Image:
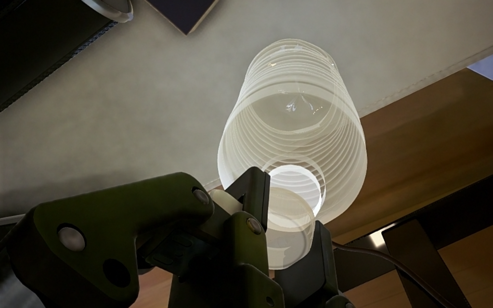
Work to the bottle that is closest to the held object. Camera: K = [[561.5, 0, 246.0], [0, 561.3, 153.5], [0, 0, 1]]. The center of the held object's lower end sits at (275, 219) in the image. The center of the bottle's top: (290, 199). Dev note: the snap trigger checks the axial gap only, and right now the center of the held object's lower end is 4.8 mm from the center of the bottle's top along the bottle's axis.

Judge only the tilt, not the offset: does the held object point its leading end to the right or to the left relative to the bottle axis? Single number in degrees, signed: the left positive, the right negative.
-5
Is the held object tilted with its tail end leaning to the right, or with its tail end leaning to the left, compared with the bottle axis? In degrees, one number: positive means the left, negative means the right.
5
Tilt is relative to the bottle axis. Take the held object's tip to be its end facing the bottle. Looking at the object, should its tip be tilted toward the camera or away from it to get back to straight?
away
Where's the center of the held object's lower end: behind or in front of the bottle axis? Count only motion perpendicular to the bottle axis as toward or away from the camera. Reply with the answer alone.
behind
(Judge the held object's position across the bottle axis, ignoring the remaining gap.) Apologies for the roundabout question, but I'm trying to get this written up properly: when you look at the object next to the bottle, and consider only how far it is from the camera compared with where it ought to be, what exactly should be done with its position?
Move it closer to the camera
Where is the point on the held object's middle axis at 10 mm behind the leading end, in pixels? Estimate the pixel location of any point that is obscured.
(271, 238)
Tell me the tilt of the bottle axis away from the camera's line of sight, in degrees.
23°
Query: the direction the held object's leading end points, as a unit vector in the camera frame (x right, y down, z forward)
[0.17, -0.51, 0.85]
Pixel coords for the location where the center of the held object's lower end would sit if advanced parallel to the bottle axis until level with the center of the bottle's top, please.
(275, 213)
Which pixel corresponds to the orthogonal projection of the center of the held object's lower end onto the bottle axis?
(290, 205)
